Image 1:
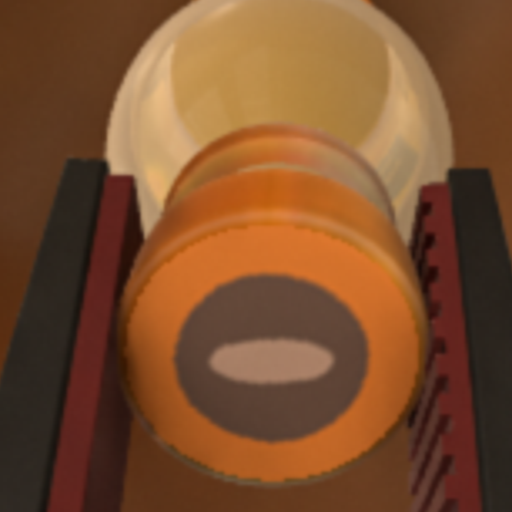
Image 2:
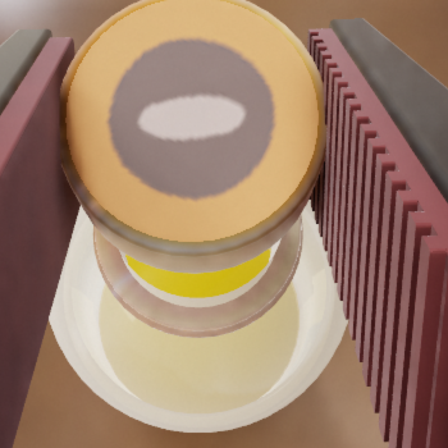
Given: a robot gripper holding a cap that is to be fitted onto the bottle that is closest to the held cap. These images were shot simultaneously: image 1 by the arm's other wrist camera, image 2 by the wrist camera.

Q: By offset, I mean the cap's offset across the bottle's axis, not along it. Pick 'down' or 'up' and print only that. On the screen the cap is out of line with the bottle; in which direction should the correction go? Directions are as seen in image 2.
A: down
